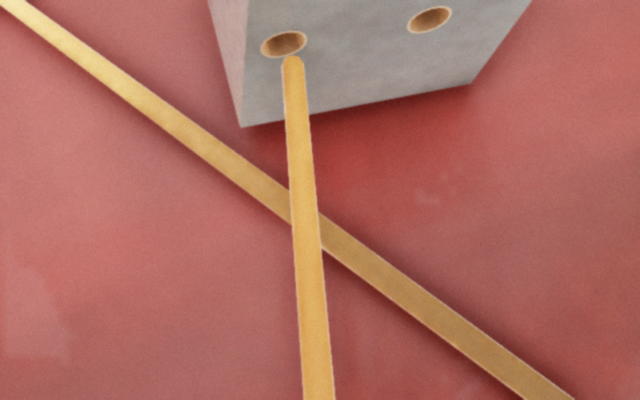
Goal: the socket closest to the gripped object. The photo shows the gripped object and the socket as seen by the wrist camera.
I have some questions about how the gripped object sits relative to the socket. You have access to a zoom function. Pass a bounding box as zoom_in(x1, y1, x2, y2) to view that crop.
zoom_in(150, 0, 410, 260)
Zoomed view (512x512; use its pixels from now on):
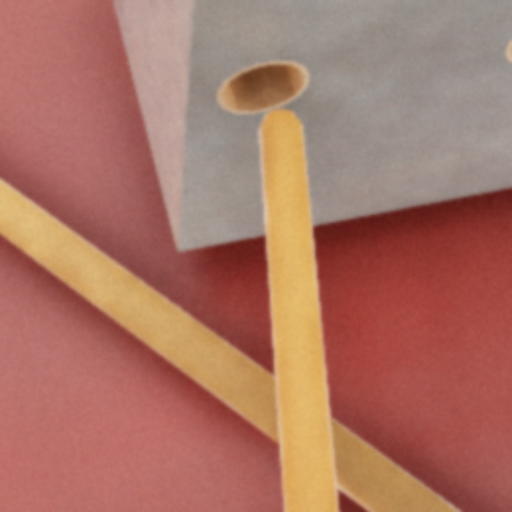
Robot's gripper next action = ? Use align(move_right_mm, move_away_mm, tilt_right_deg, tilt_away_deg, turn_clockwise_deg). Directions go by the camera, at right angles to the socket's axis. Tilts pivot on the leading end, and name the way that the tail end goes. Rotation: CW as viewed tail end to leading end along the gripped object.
align(-0.8, 3.3, 10, 1, 0)
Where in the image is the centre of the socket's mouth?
(263, 88)
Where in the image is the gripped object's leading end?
(279, 116)
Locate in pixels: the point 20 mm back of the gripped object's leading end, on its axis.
(295, 309)
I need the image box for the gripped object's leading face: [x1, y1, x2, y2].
[257, 106, 301, 126]
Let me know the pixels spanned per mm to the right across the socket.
9.9
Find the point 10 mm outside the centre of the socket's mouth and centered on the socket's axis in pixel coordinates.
(288, 175)
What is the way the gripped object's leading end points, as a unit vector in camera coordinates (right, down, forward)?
[-0.08, -0.96, 0.27]
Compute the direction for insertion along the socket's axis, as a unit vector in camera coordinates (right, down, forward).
[-0.26, -0.93, 0.26]
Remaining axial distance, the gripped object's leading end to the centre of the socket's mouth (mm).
5 mm
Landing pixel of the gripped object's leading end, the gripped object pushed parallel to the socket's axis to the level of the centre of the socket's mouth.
(266, 70)
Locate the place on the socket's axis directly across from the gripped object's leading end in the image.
(276, 133)
